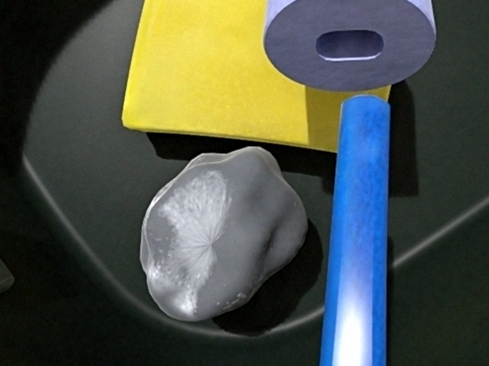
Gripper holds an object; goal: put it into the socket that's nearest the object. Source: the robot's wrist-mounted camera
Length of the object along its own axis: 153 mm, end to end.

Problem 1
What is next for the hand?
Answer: Tilt the object's rear end 4° right and 4° closer to the camera, pivoting on its leading end. Shift the object 2.8 mm left. Then push it straight in.
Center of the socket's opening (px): (349, 45)
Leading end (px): (366, 99)
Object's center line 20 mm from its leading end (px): (361, 196)
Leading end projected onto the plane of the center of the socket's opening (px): (363, 46)
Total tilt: 6°
